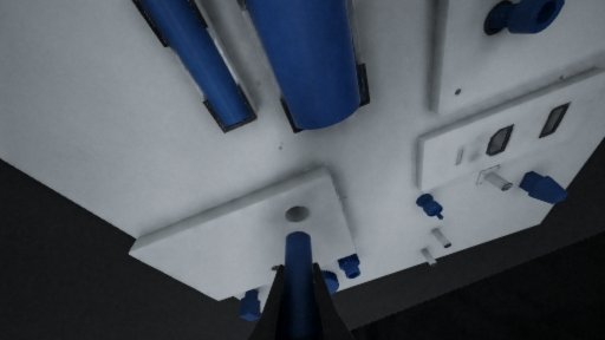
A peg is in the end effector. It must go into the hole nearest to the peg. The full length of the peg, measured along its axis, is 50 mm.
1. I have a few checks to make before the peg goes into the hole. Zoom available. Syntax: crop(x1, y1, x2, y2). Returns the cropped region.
crop(190, 160, 370, 340)
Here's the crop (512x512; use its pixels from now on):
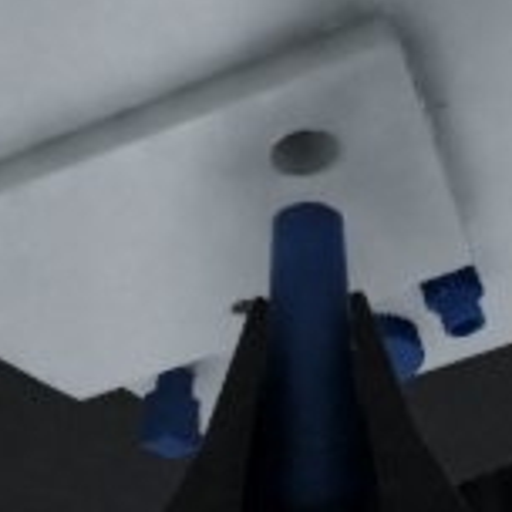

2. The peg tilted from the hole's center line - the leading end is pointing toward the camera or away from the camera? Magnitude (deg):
Away, 2°

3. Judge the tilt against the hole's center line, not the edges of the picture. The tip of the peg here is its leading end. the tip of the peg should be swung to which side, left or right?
left

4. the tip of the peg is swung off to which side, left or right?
right

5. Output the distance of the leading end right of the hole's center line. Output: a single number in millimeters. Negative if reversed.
-2

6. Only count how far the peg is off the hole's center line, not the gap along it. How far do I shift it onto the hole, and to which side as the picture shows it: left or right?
2 mm to the right
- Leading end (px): [307, 223]
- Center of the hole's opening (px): [304, 154]
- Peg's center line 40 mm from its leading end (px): [314, 440]
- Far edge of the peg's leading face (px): [311, 244]
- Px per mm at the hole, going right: 4.0
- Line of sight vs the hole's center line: 50°
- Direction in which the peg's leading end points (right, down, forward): [-0.04, -0.57, 0.82]
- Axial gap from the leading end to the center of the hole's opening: 20 mm
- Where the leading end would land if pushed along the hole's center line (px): [296, 154]
